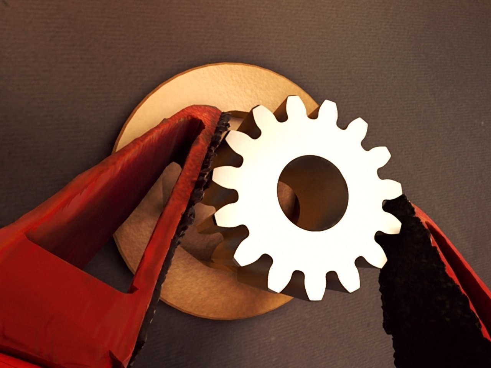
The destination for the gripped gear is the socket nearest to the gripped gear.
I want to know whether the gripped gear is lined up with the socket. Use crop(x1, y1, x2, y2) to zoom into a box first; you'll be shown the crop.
crop(120, 68, 420, 368)
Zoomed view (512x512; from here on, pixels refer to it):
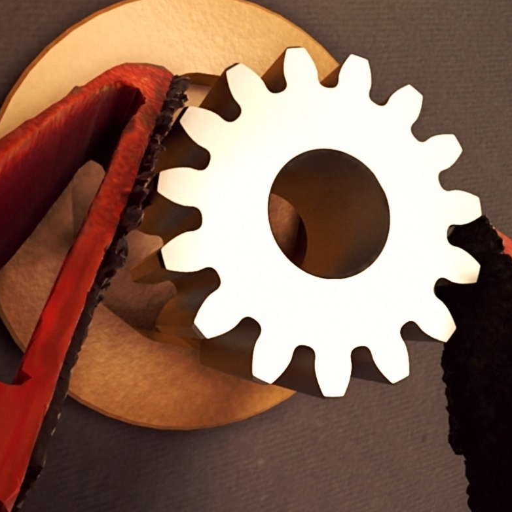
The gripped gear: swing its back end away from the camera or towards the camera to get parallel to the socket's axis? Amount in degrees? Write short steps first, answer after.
Leading end at (261, 239)
20 mm back along its center line: (312, 219)
If it were straight, that would be at (330, 251)
The difference has a component of 19.5 px towards the camera
At about 6.82 px/mm, that's 19.5 / 6.82 = 2.9 mm
Its back end leans asin(2.9 / 20) = 8° that way, so its leading end points away from the camera
Answer: away, 8°
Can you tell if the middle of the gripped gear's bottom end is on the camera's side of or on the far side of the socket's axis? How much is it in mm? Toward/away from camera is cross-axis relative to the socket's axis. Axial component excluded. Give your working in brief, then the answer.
Leading end at (261, 239), socket at (210, 211)
Gap along the axis ≈ 12.2 mm
Pushed straight in, it lands at (230, 234)
Its miss has a component of 22.8 px away from the camera
Scale that way ≈ 5.3 px/mm
Offset = 22.8 / 5.3 = 4.3 mm
Answer: far side, 4.3 mm
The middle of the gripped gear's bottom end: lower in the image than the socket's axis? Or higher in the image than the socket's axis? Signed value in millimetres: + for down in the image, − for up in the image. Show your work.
Leading end at (261, 239), socket at (210, 211)
Gap along the axis ≈ 12.2 mm
Pushed straight in, it lands at (230, 234)
Its miss has a component of 20.0 px down in the image
Scale that way ≈ 5.73 px/mm
Offset = 20.0 / 5.73 = 3.5 mm
Answer: 3.5
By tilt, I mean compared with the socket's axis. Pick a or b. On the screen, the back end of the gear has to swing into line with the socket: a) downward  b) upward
a
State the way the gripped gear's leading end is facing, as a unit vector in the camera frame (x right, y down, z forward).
[-0.25, 0.19, 0.95]
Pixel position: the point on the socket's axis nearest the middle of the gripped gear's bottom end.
(239, 213)
